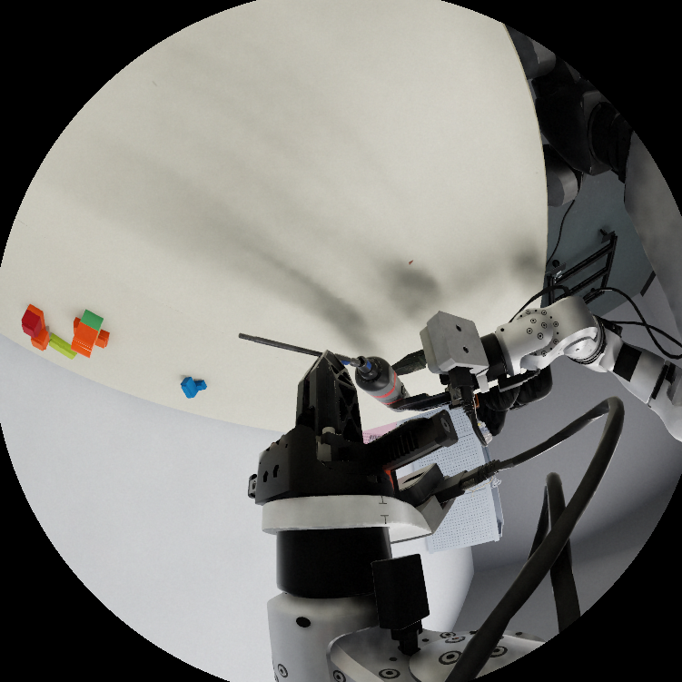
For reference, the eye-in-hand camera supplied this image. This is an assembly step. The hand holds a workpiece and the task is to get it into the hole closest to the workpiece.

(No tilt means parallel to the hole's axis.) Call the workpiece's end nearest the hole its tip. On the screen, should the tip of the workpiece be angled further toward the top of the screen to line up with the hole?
No
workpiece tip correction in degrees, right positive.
-20
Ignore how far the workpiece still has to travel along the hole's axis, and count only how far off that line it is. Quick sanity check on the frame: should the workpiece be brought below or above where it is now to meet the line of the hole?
Above
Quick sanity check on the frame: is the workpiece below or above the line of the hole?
Below
